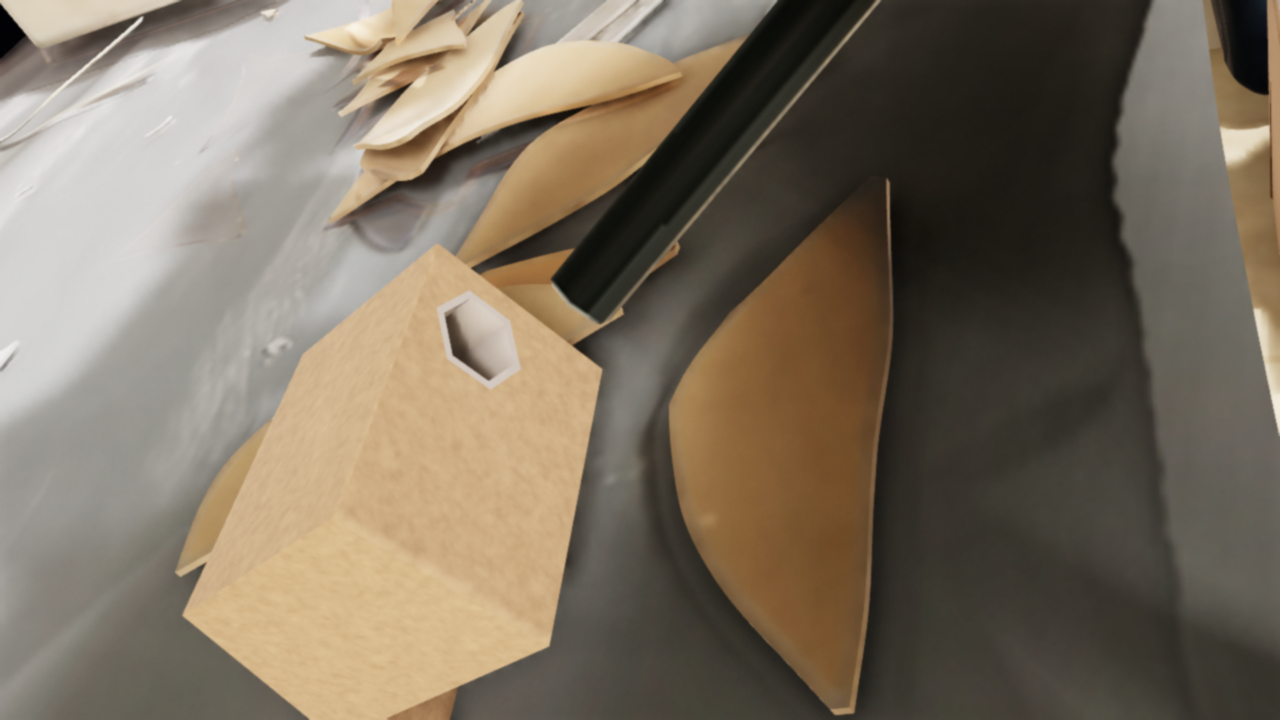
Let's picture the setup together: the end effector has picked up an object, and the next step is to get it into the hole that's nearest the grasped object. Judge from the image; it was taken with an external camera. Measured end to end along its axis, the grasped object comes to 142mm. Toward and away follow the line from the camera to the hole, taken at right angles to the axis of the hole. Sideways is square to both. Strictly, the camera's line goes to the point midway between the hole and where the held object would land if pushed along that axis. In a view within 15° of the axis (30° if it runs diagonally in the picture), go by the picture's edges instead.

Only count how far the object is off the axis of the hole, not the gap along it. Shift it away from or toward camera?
Away

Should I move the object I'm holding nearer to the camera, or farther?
I should move it farther.

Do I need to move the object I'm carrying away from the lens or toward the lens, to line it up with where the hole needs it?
I need to move it away from the lens.

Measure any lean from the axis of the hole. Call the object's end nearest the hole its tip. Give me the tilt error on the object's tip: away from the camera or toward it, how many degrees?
Toward the camera, 20.2°

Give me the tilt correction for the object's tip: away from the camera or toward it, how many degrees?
Away from the camera, 20.2°

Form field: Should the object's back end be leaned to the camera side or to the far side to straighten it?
The back end should be leaned 20.2° to the camera side.

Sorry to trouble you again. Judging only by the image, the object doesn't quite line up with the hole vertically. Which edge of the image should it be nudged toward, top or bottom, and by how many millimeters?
Top, 3.4 mm

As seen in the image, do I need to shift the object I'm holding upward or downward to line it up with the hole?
upward

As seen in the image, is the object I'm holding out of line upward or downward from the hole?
downward

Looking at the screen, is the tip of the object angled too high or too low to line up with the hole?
Too low

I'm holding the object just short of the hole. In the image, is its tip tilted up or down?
Down
